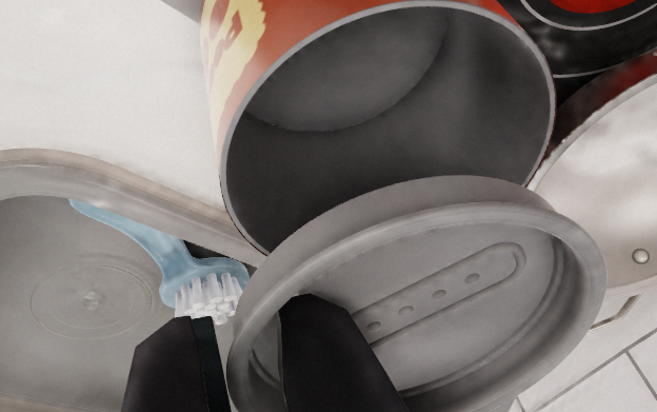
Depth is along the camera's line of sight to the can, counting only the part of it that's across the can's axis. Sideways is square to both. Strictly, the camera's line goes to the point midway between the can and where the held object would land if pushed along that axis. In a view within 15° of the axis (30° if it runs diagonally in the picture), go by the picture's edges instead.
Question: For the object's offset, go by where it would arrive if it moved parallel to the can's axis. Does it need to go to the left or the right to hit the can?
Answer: right
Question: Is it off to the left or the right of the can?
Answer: left
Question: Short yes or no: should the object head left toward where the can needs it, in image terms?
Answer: No
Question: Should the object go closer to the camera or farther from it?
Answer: Closer
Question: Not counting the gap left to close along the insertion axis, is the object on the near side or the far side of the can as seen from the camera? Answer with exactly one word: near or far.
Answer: far
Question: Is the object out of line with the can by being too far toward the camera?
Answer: No
